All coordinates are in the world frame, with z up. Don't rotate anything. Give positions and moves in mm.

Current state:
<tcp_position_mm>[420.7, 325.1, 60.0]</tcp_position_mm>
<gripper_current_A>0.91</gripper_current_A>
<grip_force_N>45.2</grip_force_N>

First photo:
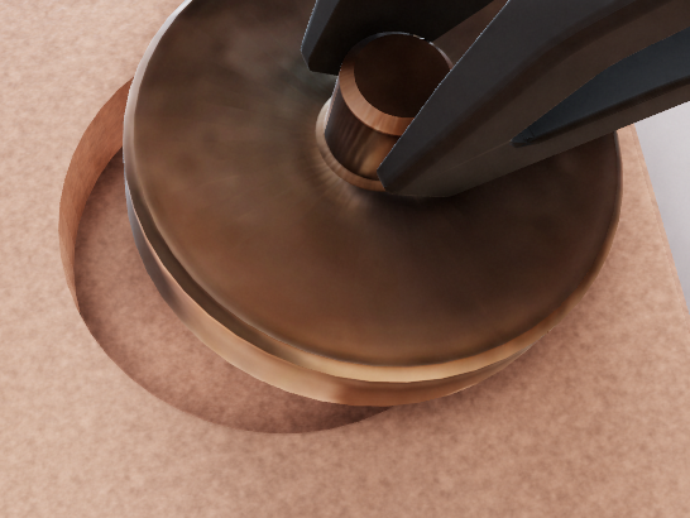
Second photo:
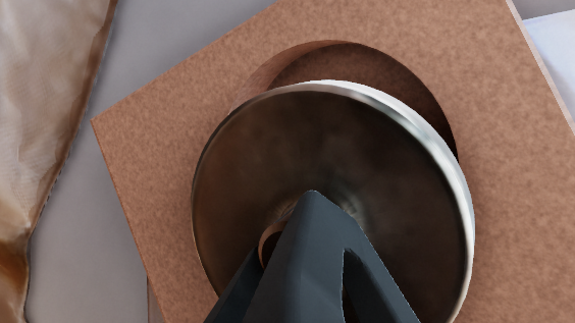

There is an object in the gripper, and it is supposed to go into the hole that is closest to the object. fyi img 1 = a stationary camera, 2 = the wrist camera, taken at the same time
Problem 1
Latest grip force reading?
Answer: 45.2 N
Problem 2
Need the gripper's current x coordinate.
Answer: 420.7
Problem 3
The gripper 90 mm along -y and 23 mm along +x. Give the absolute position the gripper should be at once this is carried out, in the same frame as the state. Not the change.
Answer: [443.7, 235.1, 60.0]
